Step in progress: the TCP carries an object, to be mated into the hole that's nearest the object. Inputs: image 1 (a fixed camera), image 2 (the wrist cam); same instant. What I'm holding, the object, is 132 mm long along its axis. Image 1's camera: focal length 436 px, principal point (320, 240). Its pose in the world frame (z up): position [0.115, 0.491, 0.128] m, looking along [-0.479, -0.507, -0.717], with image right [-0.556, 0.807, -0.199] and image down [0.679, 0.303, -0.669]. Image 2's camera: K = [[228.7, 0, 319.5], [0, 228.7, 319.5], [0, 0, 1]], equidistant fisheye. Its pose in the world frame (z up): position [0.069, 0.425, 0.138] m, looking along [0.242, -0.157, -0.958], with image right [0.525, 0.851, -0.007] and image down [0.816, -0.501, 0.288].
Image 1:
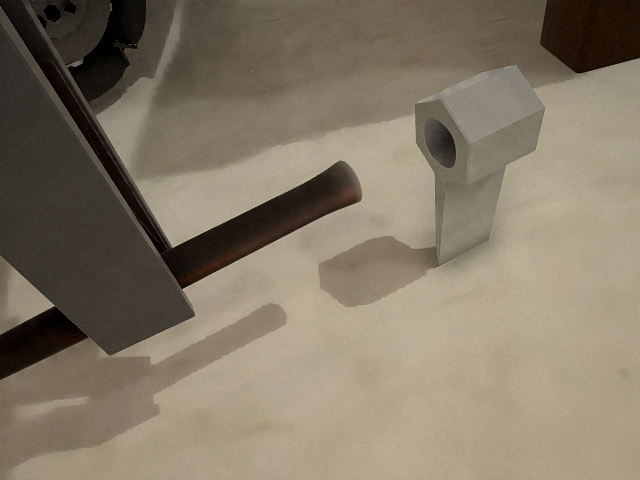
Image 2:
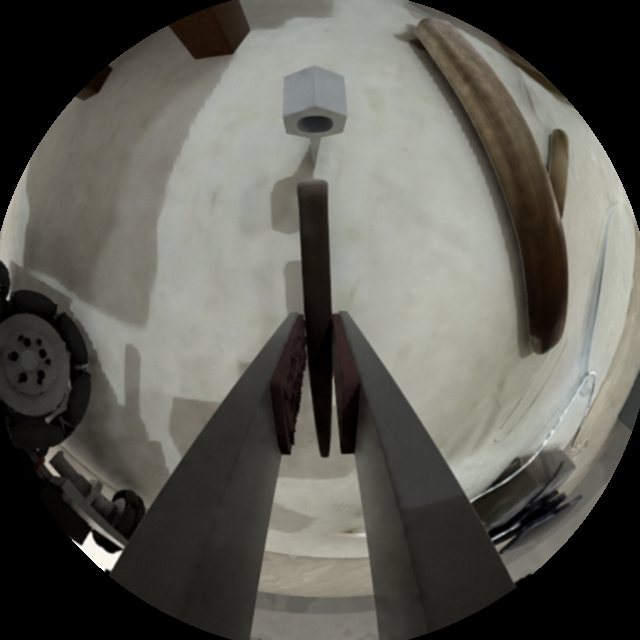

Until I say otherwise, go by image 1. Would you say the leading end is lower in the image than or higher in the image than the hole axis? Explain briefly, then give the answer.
Leading end at (353, 179), hole at (439, 143)
Gap along the axis ≈ 25.2 mm
Pushed straight in, it lands at (435, 140)
Its miss has a component of 4.4 px up in the image
Scale that way ≈ 3.76 px/mm
Offset = 4.4 / 3.76 = 1.2 mm
=> Higher
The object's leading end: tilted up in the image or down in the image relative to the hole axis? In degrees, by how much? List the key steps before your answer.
Leading end at (353, 179)
50 mm back along its center line: (175, 269)
If it were straight, that would be at (172, 265)
The difference has a component of 4.8 px down in the image
At about 4.17 px/mm, that's 4.8 / 4.17 = 1.2 mm
Its rear end leans asin(1.2 / 50) = 1° that way, so its leading end points up in the image
=> Up, 1°
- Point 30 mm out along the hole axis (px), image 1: (340, 190)
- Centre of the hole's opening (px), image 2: (315, 124)
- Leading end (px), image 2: (312, 181)
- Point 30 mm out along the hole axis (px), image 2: (317, 193)
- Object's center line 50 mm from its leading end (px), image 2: (318, 315)
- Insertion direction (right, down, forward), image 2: [-0.03, -0.96, -0.29]
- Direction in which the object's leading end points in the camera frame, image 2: [-0.04, -0.95, -0.31]
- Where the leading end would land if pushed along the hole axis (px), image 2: (310, 124)
